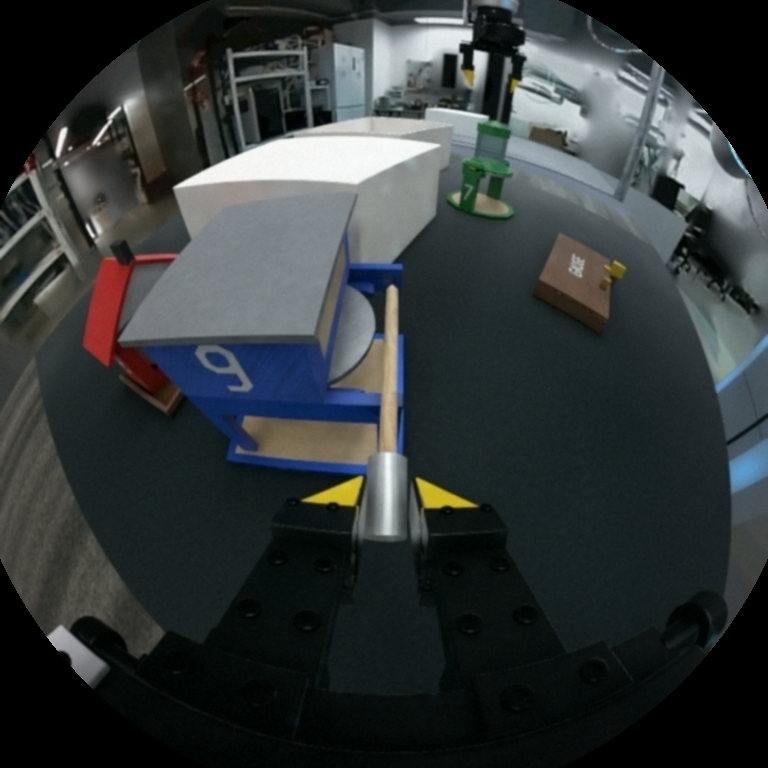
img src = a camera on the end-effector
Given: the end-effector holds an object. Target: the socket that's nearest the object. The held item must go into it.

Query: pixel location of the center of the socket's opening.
[388, 280]
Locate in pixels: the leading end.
[392, 286]
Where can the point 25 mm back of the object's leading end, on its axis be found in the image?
[391, 305]
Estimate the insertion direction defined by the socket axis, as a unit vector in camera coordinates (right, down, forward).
[0.04, -0.85, 0.53]
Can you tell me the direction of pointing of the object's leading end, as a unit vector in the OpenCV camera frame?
[0.03, -0.78, 0.63]
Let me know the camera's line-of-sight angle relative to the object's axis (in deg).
32°
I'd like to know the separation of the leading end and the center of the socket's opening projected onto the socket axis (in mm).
13.9 mm
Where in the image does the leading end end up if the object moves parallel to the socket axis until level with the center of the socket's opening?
[392, 276]
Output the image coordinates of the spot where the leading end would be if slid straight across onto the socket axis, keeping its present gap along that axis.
[387, 291]
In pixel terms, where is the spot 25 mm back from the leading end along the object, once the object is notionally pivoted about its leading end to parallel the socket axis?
[391, 308]
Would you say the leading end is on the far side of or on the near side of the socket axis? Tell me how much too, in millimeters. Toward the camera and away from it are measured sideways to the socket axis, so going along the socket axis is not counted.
Near side, 4.4 mm
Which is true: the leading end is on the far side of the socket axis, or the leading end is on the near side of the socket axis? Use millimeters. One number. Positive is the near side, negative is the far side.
4.4
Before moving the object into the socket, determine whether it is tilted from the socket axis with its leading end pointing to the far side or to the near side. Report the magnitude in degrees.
Far side, 7°
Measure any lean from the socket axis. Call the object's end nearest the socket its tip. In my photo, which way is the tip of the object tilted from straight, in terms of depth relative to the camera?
Away from the camera
